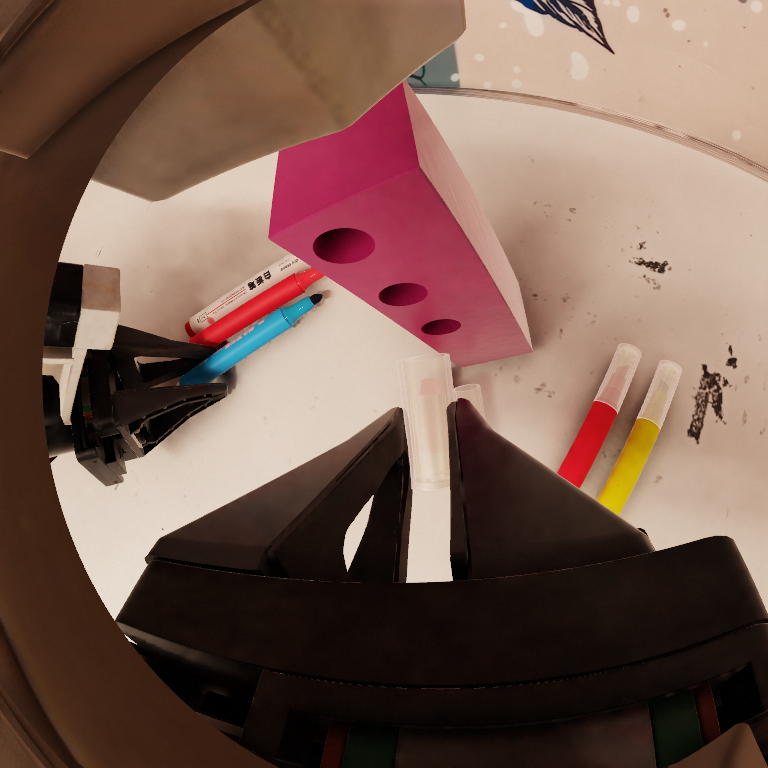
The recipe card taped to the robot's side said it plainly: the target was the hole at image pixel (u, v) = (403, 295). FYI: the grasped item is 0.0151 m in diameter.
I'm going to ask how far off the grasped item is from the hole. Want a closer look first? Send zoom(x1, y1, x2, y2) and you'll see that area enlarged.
zoom(220, 130, 660, 570)
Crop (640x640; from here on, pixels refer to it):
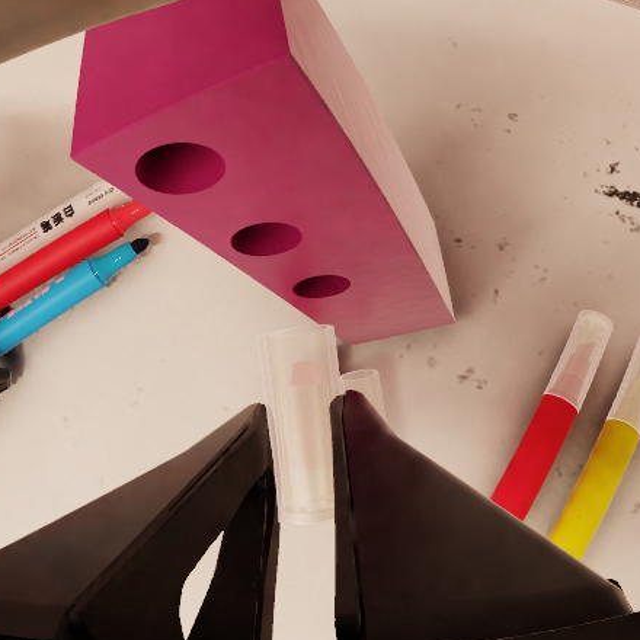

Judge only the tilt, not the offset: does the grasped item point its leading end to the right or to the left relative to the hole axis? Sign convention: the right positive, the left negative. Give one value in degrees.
-1

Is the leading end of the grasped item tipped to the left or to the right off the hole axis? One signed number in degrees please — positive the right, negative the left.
-1

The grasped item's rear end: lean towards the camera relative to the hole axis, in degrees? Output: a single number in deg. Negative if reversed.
-12

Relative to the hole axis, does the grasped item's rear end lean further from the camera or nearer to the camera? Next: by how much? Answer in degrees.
Further, 12°

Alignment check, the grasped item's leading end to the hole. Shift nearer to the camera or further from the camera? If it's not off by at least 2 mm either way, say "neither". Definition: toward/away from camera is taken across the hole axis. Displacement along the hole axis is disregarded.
Further

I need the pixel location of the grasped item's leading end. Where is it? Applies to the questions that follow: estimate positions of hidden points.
x=295, y=331

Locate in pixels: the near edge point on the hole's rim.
x=263, y=222

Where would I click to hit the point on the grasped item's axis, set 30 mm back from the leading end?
x=312, y=485

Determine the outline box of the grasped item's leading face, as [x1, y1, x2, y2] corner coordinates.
[256, 324, 333, 337]

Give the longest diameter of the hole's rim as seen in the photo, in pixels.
72 px

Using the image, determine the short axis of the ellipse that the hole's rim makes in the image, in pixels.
33 px

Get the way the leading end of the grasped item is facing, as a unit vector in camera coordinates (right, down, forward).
[-0.11, -0.99, 0.05]

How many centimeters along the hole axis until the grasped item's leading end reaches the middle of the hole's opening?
2.6 cm

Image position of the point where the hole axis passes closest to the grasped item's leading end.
x=277, y=349

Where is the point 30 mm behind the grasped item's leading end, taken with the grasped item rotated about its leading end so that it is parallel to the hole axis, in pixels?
x=309, y=487

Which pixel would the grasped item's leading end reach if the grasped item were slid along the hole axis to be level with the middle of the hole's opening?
x=281, y=213

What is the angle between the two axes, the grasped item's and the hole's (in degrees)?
12°
